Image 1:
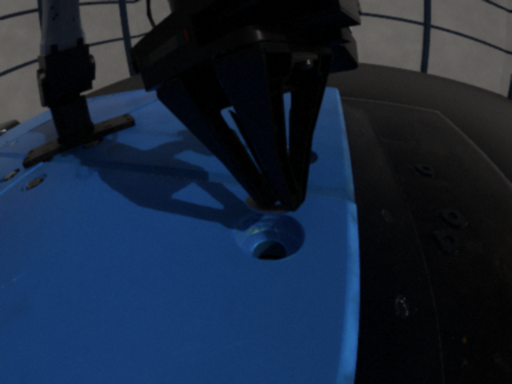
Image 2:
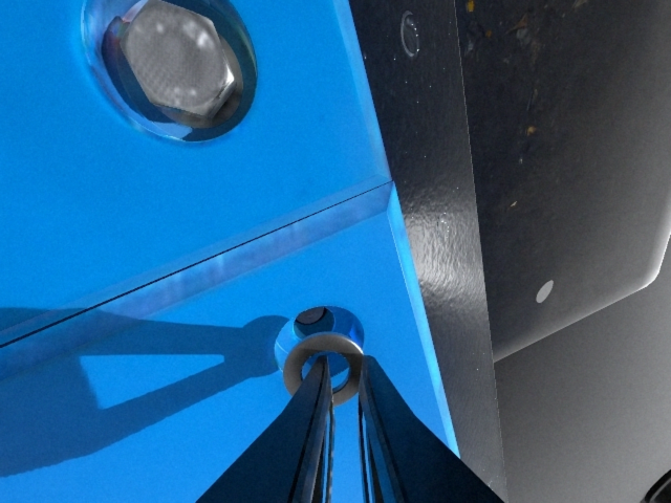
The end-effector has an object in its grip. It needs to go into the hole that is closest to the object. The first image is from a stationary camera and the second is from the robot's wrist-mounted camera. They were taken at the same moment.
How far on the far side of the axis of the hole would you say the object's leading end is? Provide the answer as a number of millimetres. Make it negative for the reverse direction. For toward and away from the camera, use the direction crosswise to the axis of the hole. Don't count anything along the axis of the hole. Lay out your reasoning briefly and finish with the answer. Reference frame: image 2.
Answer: Image 2: leading end at [325, 368], hole at [321, 345]
Image 1: leading end at [272, 202], hole at [270, 233]
Let g be the gap along the axis, d the offset away from image 2's camera, and s the offset to the right in image 2
s ≈ -1.0 mm
In image 2 it looks 7.9 mm out along the axis: 0.67 g + 0.74 d = 7.9
In image 1 it looks 17.4 mm out along the axis: 0.72 g - 0.65 d - 0.25 s = 17.4
Solving: g = 18.4 mm, d = -6.0 mm
Final answer: -6.0

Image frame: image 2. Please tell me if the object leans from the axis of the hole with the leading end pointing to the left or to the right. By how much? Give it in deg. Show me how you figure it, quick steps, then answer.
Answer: Leading end at [325, 368]
10 mm back along its center line: [327, 388]
If it were straight, that would be at [332, 391]
The difference has a component of 3.4 px to the left
At about 3.11 px/mm, that's 3.4 / 3.11 = 1.1 mm
Its back end leans asin(1.1 / 10) = 6° that way, so its leading end points to the right
Final answer: 6° right

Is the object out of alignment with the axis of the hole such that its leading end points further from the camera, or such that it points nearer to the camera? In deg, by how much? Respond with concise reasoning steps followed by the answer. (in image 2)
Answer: If it were straight, the object would be seen about 47° from end-on
It's seen about 37° from end-on
Its back end leans 47 - 37 = 10° nearer to the camera, so its leading end points further from the camera
Final answer: 10° further
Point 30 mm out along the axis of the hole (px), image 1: [270, 190]
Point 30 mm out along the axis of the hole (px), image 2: [339, 406]
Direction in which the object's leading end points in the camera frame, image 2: [-0.11, -0.20, 0.97]
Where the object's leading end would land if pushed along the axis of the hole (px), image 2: [315, 336]
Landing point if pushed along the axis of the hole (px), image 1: [272, 226]

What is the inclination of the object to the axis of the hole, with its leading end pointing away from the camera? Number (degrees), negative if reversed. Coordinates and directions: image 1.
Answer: -12

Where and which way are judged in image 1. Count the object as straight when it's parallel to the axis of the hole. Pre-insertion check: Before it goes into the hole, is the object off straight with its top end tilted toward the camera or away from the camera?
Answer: Its top end is tilted 12° away from the camera.
